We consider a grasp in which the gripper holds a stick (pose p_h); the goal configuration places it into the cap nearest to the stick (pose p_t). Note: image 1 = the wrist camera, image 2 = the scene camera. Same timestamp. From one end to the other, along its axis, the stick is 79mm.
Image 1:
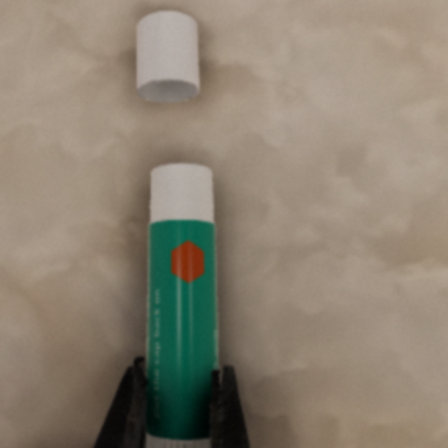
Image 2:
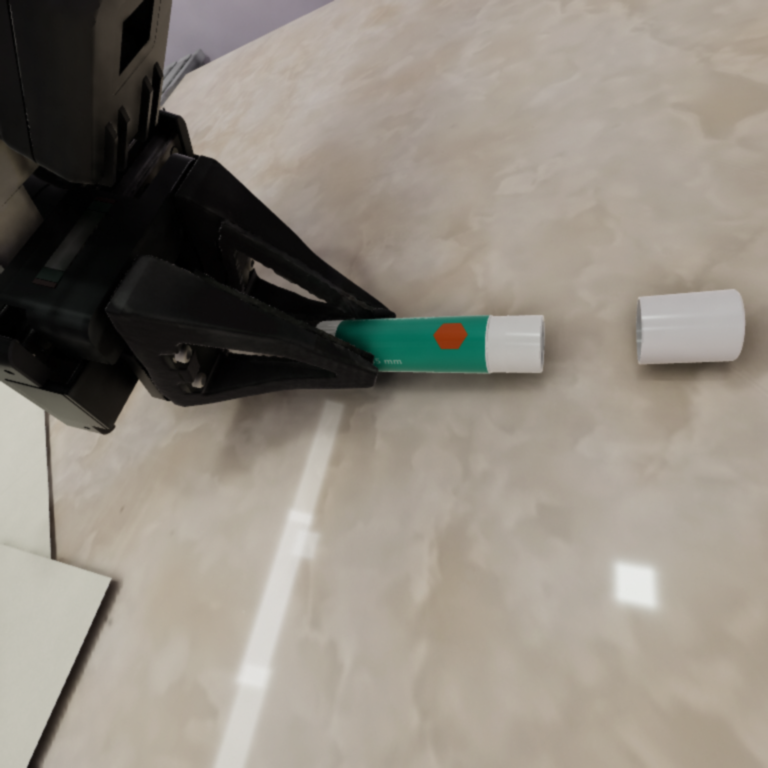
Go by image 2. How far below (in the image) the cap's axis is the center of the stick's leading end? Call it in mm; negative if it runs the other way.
+2.3
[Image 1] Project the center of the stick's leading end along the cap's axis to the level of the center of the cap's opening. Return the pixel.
(180, 88)
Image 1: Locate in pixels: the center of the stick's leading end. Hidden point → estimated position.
(181, 172)
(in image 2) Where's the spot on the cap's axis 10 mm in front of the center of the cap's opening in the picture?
(600, 333)
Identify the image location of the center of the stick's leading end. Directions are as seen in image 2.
(542, 344)
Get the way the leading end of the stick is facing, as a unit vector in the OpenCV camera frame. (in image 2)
[0.92, 0.03, -0.40]
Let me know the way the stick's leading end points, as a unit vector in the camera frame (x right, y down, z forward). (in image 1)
[0.01, -0.96, 0.27]
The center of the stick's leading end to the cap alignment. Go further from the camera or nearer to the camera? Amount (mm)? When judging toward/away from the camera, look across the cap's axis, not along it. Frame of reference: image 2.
further, 3.4 mm
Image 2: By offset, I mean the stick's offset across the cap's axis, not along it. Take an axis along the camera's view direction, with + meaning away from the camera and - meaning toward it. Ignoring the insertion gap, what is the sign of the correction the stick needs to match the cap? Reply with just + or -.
+
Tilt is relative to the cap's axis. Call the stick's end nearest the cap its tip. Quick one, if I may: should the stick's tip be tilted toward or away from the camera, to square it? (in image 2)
Toward
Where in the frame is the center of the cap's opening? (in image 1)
(168, 91)
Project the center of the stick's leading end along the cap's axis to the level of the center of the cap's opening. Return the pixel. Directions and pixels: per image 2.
(639, 339)
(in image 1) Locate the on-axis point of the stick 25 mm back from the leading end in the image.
(182, 257)
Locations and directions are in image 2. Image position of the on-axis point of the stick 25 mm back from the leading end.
(463, 344)
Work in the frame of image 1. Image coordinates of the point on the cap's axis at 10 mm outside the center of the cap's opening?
(168, 122)
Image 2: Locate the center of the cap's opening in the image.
(638, 330)
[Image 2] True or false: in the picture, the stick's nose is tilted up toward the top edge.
False
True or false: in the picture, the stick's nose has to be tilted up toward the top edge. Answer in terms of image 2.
True
